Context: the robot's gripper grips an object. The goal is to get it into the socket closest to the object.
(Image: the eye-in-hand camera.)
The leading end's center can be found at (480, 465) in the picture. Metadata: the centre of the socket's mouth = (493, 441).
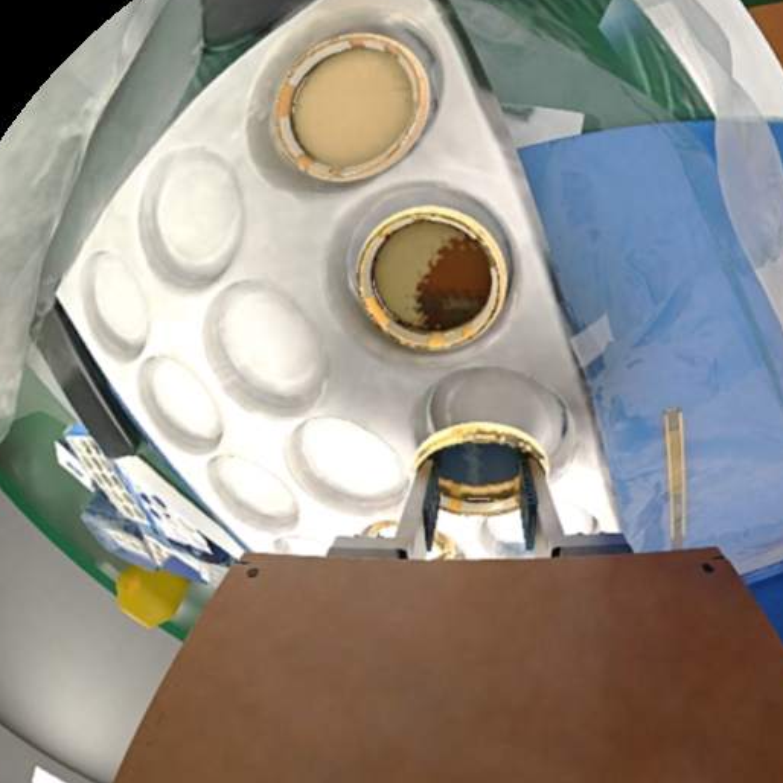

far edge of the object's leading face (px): (473, 500)
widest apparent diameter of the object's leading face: 131 px
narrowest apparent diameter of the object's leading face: 80 px
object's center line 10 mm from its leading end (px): (480, 482)
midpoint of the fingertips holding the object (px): (480, 481)
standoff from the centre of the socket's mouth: 13.2 mm
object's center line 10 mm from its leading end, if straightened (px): (477, 479)
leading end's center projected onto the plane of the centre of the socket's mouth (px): (483, 448)
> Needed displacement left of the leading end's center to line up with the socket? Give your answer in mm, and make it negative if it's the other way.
-4.5
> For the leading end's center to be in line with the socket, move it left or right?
right
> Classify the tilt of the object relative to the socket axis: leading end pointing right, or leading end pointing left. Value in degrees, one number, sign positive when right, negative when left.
-8.5
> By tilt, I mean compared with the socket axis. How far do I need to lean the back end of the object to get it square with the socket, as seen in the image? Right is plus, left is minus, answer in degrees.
-8.5°
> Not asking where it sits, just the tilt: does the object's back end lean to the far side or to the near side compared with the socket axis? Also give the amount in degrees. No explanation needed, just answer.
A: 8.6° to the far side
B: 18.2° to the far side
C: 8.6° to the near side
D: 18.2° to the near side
A
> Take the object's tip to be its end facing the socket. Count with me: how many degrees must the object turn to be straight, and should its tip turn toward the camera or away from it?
8.6 degrees, away from the camera.
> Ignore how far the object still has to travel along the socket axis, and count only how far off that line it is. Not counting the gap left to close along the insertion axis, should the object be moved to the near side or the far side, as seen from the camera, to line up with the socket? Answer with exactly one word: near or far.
near
